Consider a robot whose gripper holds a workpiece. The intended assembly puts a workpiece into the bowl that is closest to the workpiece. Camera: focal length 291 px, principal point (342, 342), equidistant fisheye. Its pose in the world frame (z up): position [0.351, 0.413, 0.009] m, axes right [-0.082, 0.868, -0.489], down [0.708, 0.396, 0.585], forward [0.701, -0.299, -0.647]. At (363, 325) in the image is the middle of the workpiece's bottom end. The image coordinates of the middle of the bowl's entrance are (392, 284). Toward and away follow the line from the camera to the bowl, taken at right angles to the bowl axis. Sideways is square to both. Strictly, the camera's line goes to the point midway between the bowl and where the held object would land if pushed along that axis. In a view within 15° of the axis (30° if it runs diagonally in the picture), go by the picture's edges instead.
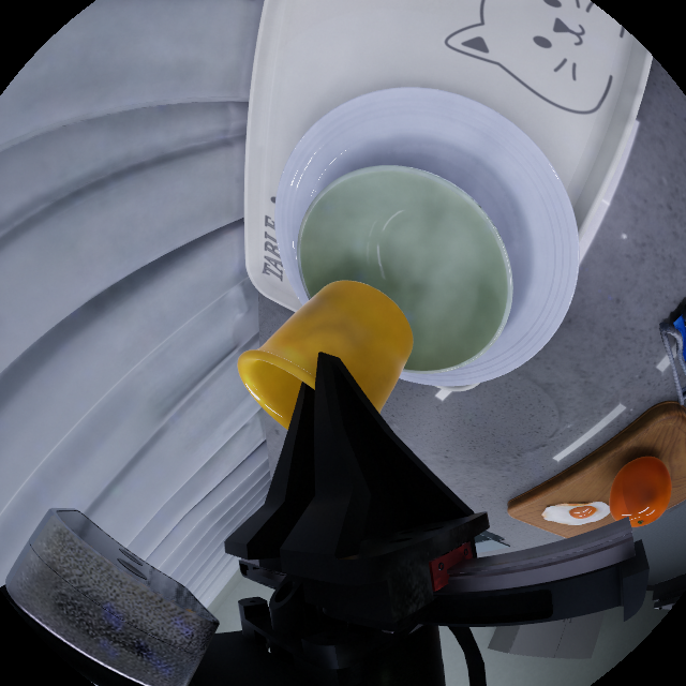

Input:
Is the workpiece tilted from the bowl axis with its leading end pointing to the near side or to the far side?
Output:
Near side

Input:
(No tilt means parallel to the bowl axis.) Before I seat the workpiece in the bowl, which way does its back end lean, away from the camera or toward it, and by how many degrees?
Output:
Away from the camera, by 5.8 degrees.

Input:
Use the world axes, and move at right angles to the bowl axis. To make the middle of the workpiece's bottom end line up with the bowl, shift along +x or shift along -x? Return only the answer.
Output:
-x

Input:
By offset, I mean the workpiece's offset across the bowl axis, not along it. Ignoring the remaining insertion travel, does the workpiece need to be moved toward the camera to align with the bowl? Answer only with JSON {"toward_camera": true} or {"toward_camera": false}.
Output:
{"toward_camera": true}

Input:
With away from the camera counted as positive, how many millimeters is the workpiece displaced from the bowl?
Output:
30.2 mm

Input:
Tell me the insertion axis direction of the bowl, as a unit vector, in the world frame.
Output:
[0.00, 0.00, -1.00]

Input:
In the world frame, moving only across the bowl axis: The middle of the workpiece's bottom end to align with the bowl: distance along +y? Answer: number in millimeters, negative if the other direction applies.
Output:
+9.7

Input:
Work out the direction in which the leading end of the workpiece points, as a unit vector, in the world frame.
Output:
[-0.10, 0.02, -0.99]
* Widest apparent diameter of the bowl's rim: 222 px
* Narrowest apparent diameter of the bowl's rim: 183 px
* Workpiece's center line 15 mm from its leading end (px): (351, 341)
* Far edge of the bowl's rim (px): (346, 342)
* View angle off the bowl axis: 34.6 degrees
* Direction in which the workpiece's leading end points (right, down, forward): [0.51, -0.65, 0.57]
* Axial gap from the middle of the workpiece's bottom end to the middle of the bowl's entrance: 11.6 mm
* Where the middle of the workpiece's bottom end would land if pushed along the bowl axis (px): (371, 316)
